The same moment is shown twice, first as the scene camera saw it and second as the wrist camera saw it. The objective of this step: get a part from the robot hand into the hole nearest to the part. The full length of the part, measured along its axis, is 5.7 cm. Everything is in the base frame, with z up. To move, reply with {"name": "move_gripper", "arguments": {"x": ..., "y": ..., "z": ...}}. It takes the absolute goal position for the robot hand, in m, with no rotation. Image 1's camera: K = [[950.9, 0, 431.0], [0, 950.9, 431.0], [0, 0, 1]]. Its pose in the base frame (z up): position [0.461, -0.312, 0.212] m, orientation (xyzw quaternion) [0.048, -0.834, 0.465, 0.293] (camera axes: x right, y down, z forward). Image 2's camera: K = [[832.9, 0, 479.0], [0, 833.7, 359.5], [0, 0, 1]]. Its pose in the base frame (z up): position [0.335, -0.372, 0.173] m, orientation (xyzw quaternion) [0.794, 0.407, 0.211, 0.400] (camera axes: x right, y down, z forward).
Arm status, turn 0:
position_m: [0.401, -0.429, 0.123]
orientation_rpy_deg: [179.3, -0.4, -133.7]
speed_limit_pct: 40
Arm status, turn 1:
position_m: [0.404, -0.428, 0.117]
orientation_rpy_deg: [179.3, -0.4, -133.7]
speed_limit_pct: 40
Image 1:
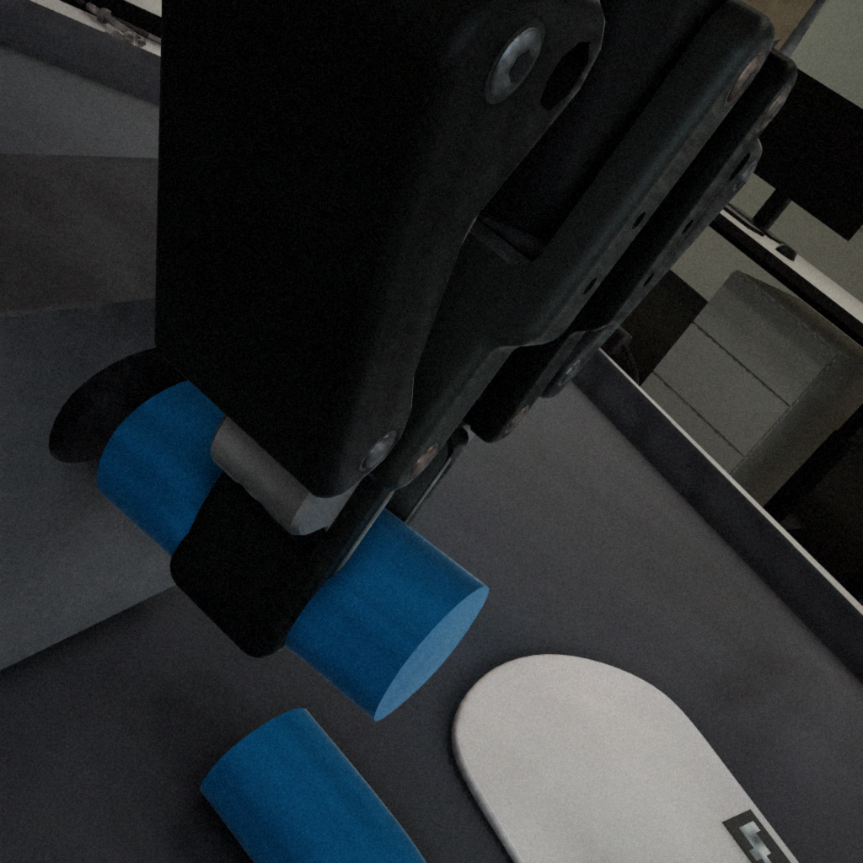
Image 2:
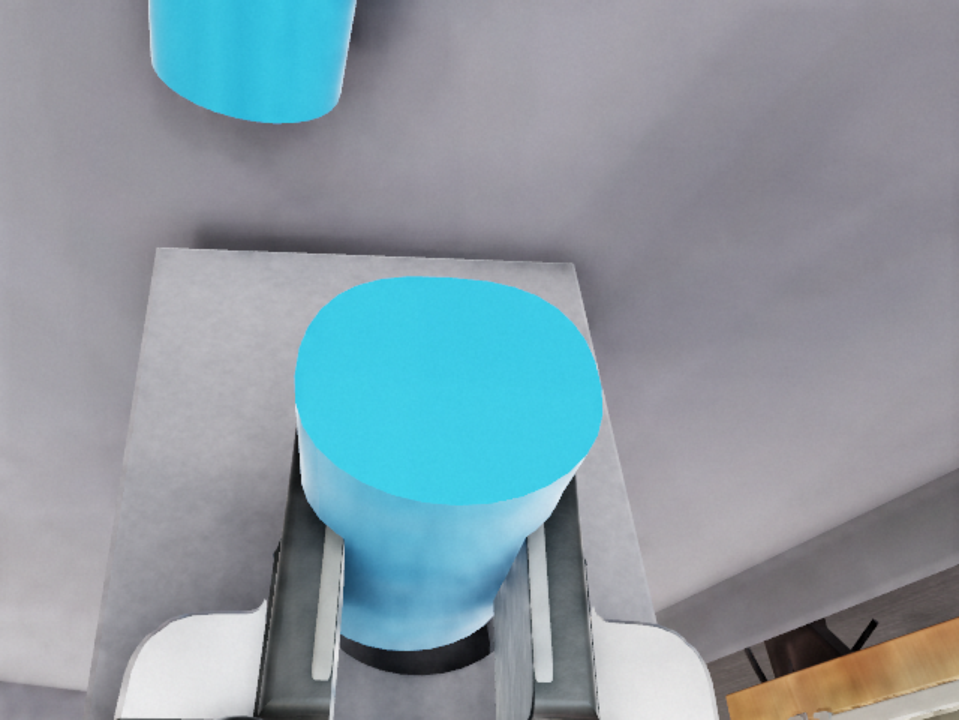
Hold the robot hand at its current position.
{"name": "move_gripper", "arguments": {"x": 0.404, "y": -0.428, "z": 0.117}}
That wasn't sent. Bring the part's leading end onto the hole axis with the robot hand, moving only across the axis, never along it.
{"name": "move_gripper", "arguments": {"x": 0.406, "y": -0.426, "z": 0.118}}
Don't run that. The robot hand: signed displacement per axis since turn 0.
[0.003, 0.001, -0.006]
